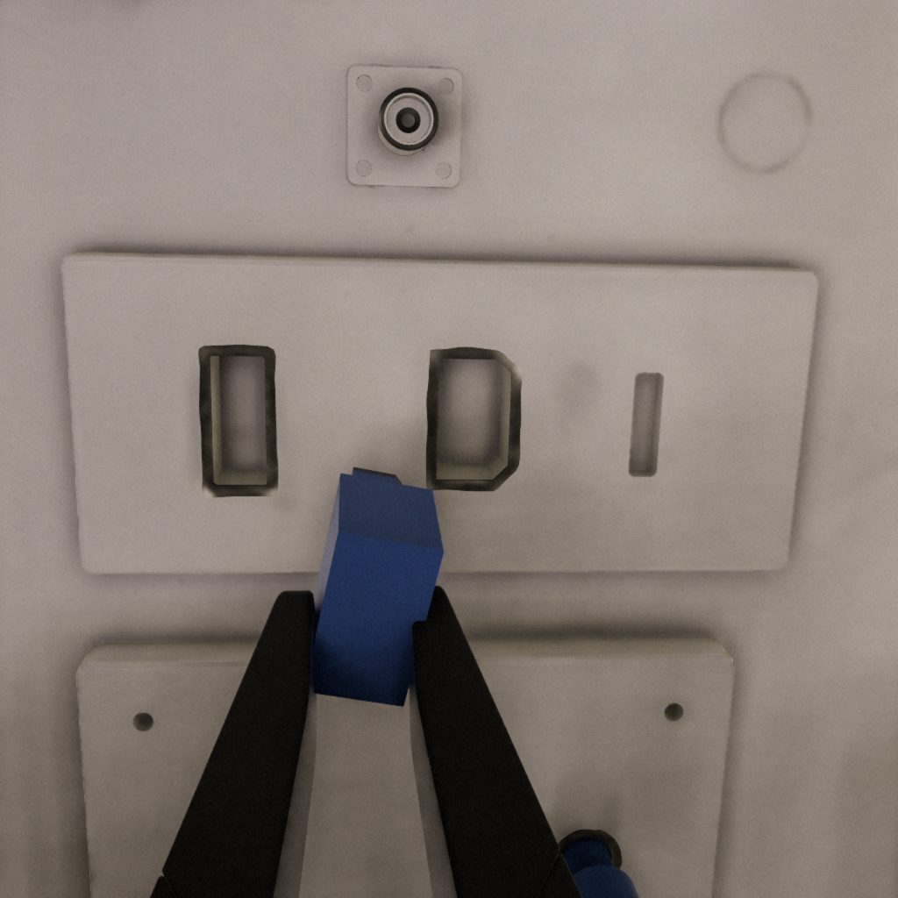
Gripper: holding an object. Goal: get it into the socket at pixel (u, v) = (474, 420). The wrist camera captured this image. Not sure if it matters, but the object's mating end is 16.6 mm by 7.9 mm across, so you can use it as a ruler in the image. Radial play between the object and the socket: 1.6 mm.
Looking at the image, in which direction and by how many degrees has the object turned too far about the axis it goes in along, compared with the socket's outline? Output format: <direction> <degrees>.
clockwise 11
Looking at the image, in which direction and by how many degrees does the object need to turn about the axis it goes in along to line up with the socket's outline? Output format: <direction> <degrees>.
counterclockwise 11
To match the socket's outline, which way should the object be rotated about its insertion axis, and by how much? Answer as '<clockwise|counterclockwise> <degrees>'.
counterclockwise 11
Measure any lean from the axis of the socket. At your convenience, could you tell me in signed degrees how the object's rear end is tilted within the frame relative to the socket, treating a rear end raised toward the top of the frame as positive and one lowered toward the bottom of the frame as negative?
-7°
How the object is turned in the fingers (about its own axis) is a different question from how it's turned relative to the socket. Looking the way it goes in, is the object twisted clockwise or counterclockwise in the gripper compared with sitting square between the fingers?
It's twisted clockwise in the gripper.
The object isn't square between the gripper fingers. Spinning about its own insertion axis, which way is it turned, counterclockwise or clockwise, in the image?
clockwise
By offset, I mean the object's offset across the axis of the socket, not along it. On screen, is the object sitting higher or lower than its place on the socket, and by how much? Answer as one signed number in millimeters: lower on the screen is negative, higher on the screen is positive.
-10 mm
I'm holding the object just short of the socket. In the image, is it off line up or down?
down
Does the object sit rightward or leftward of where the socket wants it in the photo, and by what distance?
Leftward, 17 mm
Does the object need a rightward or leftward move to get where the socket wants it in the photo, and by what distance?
Rightward, 17 mm
